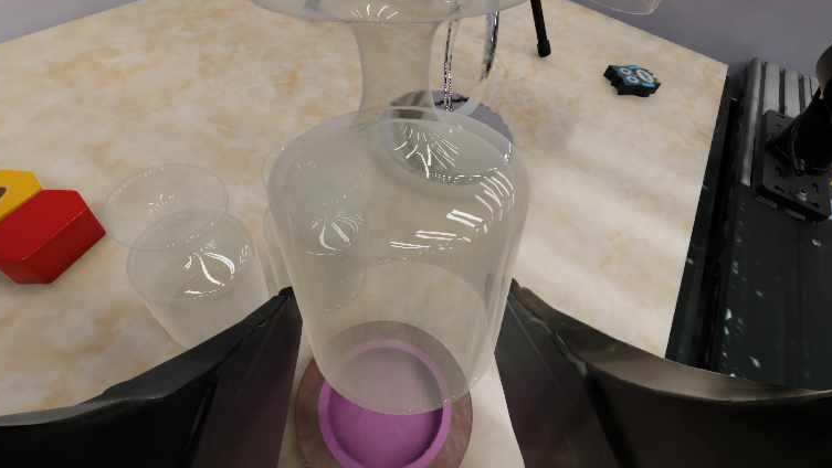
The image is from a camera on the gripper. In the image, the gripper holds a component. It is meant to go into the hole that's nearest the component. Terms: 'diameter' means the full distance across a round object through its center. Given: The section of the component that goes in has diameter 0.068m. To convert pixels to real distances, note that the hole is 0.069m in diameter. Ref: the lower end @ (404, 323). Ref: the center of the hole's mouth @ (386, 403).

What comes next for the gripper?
Tilt the component's top 9° to the right and 11° toward the bottom of the picture, pivoting on its lower end. Shift the component 4.9 mm to the right. Then slide it straight in.
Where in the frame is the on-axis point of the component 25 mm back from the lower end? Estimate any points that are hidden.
(402, 278)
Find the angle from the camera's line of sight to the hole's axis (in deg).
15°
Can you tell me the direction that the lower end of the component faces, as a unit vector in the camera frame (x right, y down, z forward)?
[0.01, 0.75, 0.66]
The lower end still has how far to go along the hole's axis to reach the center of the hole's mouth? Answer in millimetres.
Can't tell exactly when looking along the axis: about 107 to 135 mm. A side view would settle it.
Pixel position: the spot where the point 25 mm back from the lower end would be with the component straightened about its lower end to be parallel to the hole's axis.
(414, 291)
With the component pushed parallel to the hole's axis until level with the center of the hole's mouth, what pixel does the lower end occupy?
(378, 403)
